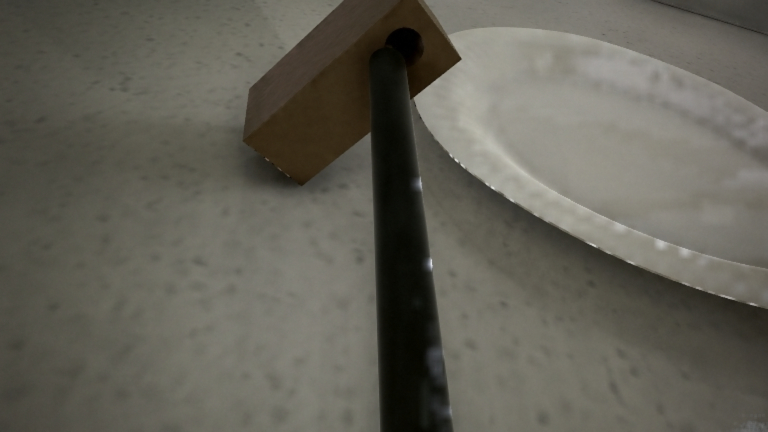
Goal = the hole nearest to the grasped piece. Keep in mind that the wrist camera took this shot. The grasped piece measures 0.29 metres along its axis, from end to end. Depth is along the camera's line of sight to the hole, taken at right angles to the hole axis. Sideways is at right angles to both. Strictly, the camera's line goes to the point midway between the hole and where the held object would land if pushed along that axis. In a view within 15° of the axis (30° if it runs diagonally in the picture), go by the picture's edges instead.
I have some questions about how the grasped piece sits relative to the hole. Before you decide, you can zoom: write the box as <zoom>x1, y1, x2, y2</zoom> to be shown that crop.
<zoom>310, 0, 450, 140</zoom>
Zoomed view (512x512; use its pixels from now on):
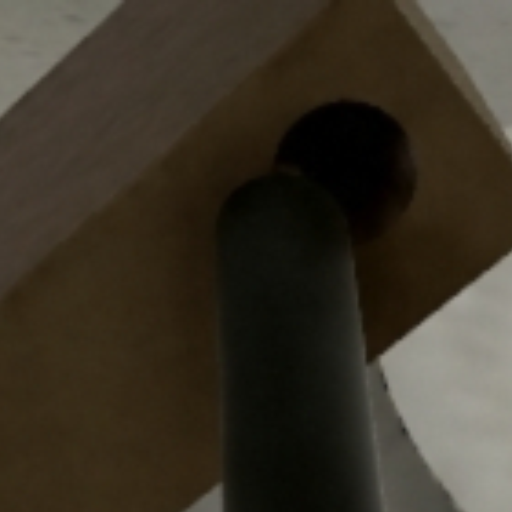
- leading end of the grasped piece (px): (281, 234)
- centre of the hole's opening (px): (344, 176)
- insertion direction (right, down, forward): [-0.14, -0.66, 0.74]
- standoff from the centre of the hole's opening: 2.9 mm
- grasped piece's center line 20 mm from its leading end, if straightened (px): (327, 366)
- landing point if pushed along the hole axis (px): (275, 217)
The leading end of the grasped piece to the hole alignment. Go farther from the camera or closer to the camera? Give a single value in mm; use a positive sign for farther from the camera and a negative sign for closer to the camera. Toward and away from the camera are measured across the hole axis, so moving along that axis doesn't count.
-0.8
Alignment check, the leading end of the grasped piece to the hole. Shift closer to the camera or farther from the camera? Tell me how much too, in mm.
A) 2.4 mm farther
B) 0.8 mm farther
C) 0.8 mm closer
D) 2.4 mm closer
C
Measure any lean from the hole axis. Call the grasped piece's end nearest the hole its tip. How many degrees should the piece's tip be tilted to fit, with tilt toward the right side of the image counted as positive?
-8°
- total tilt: 8 deg
